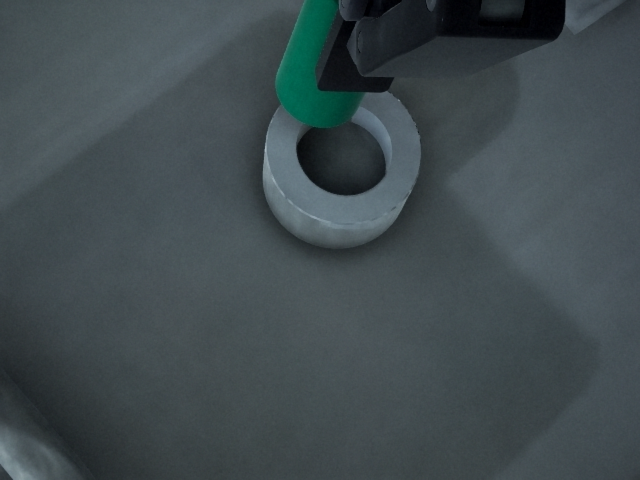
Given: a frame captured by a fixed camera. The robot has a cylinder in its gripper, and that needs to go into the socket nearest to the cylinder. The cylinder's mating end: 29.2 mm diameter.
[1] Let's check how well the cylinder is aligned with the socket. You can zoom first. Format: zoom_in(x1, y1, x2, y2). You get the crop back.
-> zoom_in(170, 0, 430, 260)
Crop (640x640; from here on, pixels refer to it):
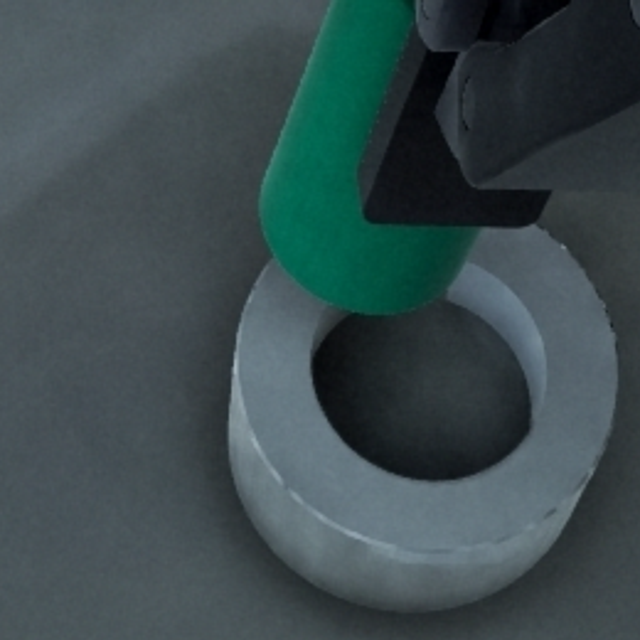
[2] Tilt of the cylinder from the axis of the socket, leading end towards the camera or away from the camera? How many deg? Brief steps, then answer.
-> Leading end at (364, 221)
10 mm back along its center line: (381, 179)
If it were straight, that would be at (370, 190)
The difference has a component of 13.8 px away from the camera
At about 7.18 px/mm, that's 13.8 / 7.18 = 1.9 mm
Its top leans asin(1.9 / 10) = 11° that way, so its leading end points towards the camera
=> 11° towards
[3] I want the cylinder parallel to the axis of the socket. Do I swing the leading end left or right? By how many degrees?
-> 6° right
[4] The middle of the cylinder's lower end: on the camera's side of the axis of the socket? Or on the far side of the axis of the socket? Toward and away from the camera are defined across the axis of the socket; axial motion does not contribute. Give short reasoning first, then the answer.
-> Leading end at (364, 221), socket at (429, 366)
Gap along the axis ≈ 21.3 mm
Pushed straight in, it lands at (352, 280)
Its miss has a component of 64.4 px away from the camera
Scale that way ≈ 6.73 px/mm
Offset = 64.4 / 6.73 = 9.6 mm
=> Far side
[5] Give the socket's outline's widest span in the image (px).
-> 239
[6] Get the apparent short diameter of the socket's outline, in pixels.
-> 223
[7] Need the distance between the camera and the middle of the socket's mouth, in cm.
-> 37.6 cm
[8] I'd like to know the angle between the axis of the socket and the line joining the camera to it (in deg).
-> 21
